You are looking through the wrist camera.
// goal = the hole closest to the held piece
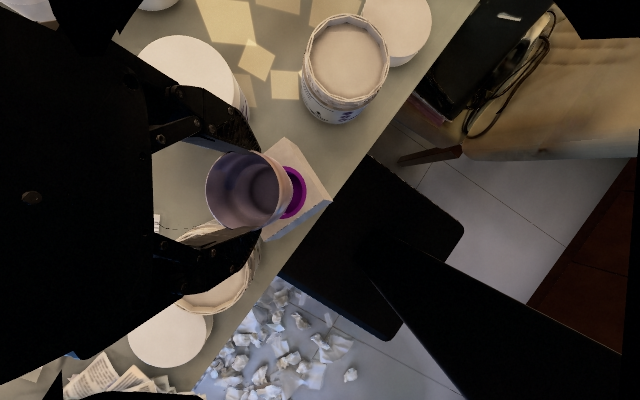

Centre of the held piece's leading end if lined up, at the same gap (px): [271, 190]
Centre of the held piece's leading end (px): [271, 190]

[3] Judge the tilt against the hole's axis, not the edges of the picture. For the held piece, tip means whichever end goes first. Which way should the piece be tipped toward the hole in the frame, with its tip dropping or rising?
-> dropping
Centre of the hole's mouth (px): [281, 192]
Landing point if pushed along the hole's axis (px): [281, 192]
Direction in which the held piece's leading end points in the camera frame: [0.20, -0.05, 0.98]
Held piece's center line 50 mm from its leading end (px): [245, 190]
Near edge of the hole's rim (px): [302, 196]
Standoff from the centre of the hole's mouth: 21.4 mm

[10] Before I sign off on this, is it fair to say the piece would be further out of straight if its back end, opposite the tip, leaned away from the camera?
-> No

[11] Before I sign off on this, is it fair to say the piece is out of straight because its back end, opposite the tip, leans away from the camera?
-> No
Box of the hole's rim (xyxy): [262, 170, 302, 214]
